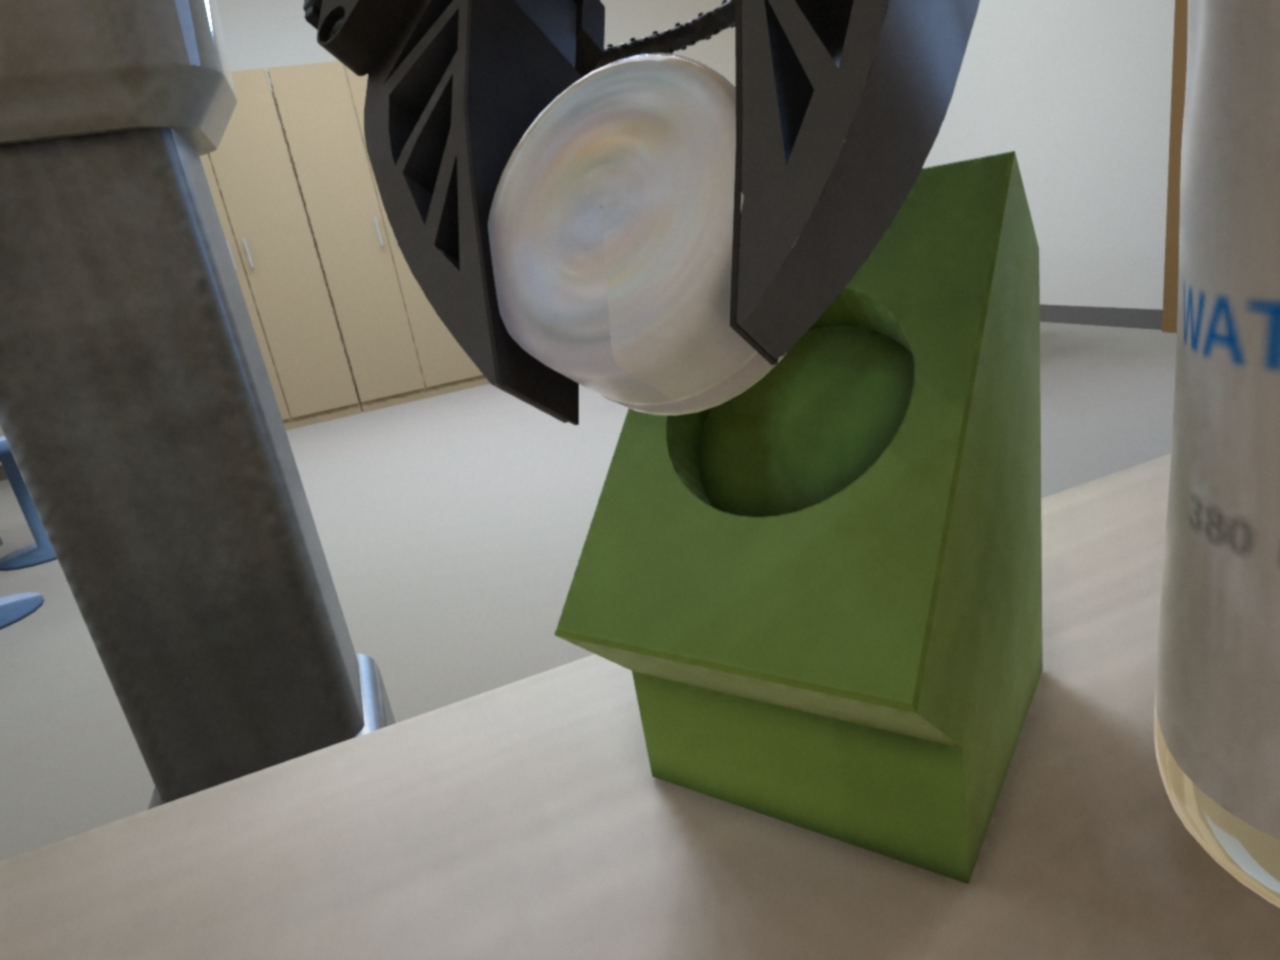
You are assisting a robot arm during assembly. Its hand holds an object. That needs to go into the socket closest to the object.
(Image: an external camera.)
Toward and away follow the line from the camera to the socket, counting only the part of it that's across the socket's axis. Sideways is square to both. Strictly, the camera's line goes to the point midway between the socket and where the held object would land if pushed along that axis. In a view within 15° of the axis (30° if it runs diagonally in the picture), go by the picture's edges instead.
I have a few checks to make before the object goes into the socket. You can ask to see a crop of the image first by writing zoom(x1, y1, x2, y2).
zoom(430, 0, 1000, 570)
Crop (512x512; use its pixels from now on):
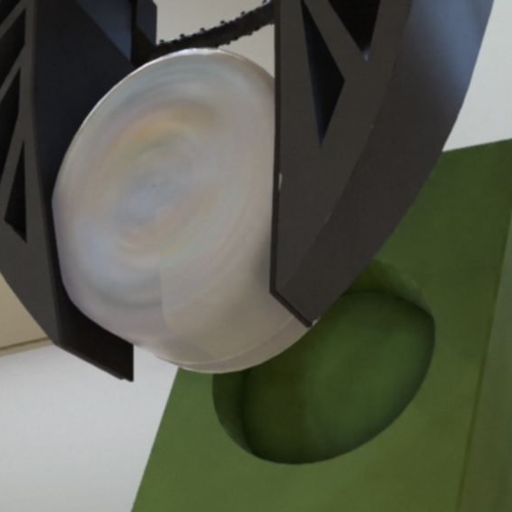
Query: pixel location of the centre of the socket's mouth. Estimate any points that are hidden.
(314, 355)
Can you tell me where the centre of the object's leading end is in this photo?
(231, 243)
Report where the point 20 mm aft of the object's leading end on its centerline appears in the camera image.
(157, 188)
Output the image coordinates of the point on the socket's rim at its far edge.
(263, 290)
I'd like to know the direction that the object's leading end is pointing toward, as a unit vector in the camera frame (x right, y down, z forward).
[0.53, 0.14, 0.84]
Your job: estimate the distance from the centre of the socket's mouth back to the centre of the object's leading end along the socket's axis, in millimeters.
33.3 mm
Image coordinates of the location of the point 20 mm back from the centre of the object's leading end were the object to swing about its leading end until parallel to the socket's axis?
(158, 150)
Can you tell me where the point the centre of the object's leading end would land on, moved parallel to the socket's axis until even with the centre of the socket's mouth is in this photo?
(316, 352)
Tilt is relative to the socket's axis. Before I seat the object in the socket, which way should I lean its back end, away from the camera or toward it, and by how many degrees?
Away from the camera, by 15 degrees.
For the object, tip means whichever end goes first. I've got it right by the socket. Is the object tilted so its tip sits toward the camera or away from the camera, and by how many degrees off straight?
Tip away from the camera, 15°
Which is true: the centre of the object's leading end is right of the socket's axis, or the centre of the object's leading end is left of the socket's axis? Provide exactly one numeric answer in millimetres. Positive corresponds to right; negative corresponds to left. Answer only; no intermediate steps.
0.7
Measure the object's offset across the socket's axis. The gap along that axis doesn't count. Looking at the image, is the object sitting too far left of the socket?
No
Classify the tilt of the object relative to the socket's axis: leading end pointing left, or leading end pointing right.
right
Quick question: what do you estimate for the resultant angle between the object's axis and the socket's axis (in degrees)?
17°
